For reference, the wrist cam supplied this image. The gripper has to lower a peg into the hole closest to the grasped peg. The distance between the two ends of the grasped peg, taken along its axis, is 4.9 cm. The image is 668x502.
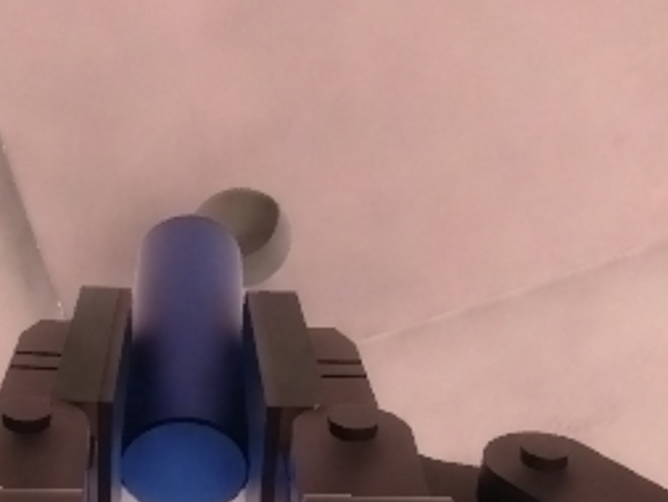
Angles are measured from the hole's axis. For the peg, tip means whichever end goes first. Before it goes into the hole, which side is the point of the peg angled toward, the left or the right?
It's angled toward the right.
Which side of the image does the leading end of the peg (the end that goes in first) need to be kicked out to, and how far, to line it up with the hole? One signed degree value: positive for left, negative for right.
7.5°
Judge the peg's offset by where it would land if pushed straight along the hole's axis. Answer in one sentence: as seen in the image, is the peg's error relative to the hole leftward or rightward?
Its error is leftward.
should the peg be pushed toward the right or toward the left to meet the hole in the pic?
toward the right
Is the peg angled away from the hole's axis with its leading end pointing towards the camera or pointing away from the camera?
towards
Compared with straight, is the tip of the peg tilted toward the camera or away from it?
The tip is tilted 9.3° toward the camera.
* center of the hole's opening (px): (239,238)
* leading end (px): (189,258)
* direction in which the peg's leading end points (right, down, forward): [0.03, -0.46, 0.89]
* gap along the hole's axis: 9 mm
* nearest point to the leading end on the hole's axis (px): (245,257)
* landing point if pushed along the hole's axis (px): (185,239)
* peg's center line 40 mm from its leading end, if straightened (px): (212,370)
